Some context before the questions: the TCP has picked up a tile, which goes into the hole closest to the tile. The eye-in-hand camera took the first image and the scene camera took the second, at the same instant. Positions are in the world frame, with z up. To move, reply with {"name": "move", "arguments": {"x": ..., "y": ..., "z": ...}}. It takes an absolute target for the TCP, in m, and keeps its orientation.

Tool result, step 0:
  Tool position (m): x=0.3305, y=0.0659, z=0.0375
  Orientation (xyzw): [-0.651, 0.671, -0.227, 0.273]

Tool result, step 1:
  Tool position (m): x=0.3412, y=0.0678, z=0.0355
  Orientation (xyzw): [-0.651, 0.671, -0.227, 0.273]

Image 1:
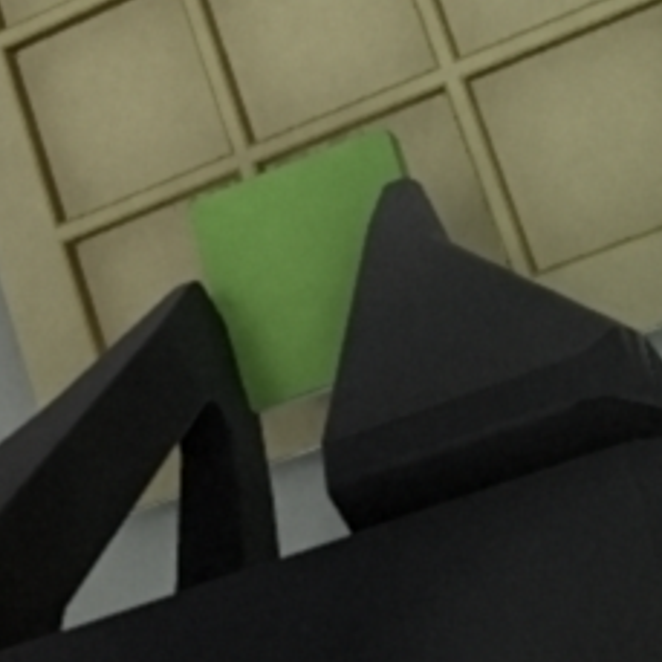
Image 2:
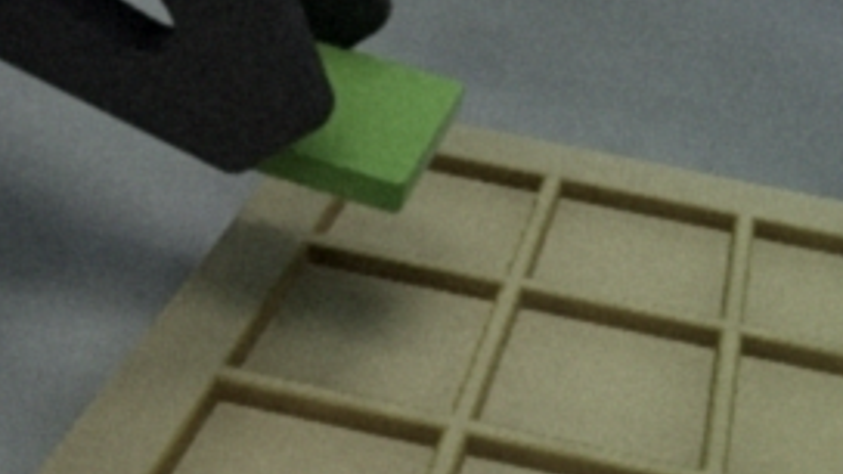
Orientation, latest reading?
[-0.651, 0.671, -0.227, 0.273]

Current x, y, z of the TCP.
x=0.3412, y=0.0678, z=0.0355
